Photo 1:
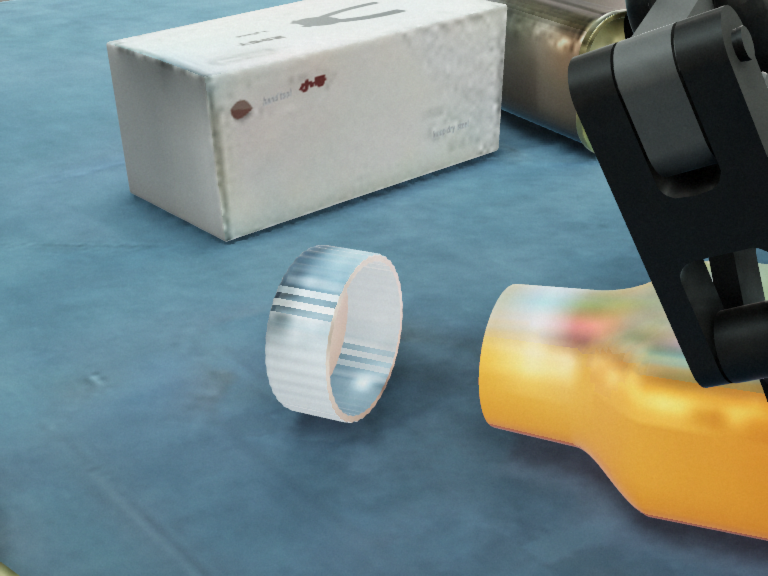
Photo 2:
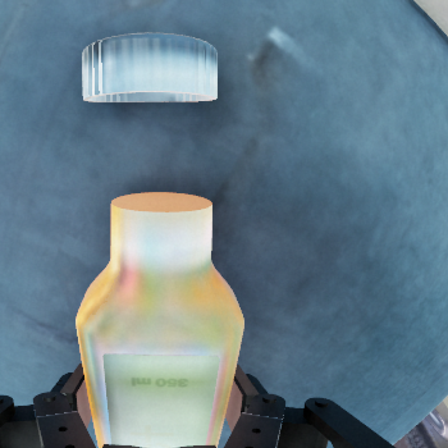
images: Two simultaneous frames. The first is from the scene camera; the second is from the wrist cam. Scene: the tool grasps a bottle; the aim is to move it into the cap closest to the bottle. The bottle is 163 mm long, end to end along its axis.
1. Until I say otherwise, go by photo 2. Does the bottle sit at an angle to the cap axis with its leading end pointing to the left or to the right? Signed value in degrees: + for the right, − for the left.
0.4
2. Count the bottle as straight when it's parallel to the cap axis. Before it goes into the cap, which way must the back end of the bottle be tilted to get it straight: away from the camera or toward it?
The back end must be tilted 2.3° away from the camera.
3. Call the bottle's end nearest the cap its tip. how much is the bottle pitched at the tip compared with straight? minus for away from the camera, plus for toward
-2.3°
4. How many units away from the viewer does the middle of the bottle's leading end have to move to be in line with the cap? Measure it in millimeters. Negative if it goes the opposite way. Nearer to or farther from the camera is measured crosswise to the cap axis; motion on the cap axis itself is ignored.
0.4
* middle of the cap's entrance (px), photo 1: [366, 338]
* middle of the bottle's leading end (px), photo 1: [507, 355]
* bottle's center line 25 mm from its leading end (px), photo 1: [613, 372]
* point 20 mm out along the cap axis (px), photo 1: [444, 353]
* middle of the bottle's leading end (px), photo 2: [161, 200]
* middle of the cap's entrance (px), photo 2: [150, 97]
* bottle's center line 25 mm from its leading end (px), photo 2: [160, 269]
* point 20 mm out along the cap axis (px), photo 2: [150, 158]
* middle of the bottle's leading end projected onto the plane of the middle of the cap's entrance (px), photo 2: [162, 97]
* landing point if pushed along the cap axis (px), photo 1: [373, 330]
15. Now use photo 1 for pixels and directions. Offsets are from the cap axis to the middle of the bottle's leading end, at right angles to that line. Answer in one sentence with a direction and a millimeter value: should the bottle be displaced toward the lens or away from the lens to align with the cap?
It should be displaced 2.9 mm toward the lens.
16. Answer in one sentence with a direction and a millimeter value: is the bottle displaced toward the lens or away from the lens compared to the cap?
It is displaced 2.9 mm away from the lens.
